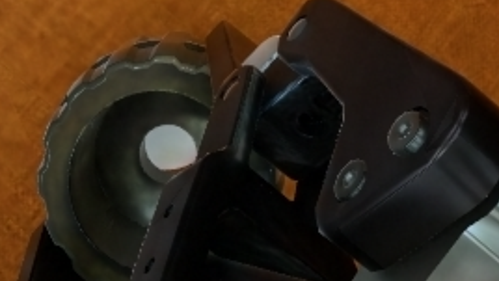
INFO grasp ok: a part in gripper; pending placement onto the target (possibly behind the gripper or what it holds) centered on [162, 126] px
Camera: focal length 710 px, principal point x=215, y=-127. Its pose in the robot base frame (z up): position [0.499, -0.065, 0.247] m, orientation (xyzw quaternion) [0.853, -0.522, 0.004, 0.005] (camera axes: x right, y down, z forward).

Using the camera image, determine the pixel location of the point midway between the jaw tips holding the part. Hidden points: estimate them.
x=160, y=139

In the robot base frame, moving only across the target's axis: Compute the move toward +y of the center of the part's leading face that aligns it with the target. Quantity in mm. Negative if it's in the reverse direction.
+4

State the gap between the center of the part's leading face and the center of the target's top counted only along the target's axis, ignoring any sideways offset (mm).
5

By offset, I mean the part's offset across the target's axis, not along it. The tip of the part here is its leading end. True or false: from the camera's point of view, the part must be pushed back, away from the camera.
False

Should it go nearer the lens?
Yes

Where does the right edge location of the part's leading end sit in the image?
x=283, y=161

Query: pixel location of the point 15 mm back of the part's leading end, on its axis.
x=165, y=161

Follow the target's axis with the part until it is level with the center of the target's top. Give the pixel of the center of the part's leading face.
x=173, y=135

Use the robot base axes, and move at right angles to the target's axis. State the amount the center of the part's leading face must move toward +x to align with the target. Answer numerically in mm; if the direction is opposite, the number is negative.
+1

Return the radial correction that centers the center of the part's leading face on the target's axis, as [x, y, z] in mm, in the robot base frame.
[0.9, 4.0, 0.0]

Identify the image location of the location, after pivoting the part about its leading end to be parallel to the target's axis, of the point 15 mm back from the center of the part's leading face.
x=169, y=165

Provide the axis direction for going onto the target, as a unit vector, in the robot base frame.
[0.00, 0.00, -1.00]

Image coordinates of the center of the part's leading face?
x=172, y=143

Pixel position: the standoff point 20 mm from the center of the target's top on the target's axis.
x=157, y=154

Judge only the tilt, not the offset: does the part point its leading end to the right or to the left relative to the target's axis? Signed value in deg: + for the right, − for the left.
+5

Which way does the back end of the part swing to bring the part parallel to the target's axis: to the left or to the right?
Right

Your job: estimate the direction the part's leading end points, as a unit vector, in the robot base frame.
[-0.04, -0.10, -0.99]

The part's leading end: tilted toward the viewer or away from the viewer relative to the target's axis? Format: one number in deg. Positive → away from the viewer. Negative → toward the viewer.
+4

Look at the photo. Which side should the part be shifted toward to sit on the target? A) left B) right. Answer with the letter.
A

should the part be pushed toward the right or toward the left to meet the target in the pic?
toward the left

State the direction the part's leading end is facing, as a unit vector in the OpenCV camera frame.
[0.06, 0.07, 1.00]
